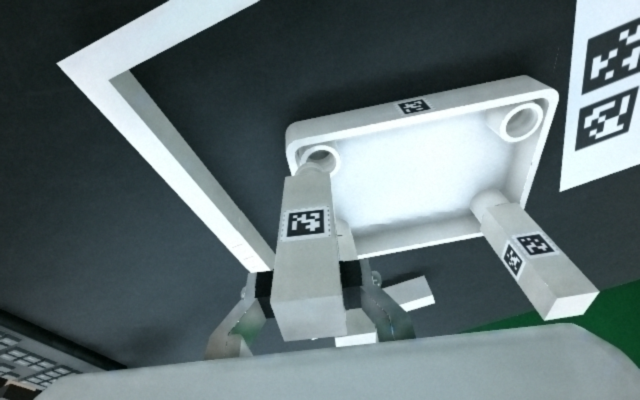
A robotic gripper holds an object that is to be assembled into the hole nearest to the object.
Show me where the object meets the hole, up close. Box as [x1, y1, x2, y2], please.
[240, 90, 390, 240]
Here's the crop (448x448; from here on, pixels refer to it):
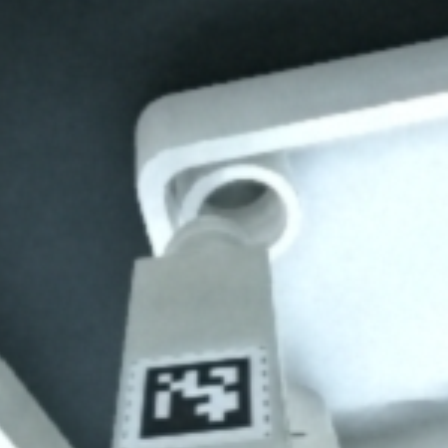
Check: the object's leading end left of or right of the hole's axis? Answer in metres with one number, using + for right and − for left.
-0.0094
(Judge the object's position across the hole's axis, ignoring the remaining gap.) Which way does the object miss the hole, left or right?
left
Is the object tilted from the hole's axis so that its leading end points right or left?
right
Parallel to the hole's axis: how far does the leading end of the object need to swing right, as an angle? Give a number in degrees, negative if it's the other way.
-3
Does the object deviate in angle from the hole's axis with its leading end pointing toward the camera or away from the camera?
away
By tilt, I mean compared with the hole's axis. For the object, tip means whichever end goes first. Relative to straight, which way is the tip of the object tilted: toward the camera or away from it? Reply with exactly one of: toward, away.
away
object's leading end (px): (210, 248)
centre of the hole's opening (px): (242, 219)
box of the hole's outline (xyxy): [196, 179, 287, 257]
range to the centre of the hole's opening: 25.1 cm
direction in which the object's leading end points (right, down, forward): [-0.03, -0.58, 0.81]
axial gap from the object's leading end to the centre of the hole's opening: 0.0126 m
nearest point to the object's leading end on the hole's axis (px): (247, 245)
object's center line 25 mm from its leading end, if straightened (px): (217, 307)
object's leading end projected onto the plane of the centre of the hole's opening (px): (207, 222)
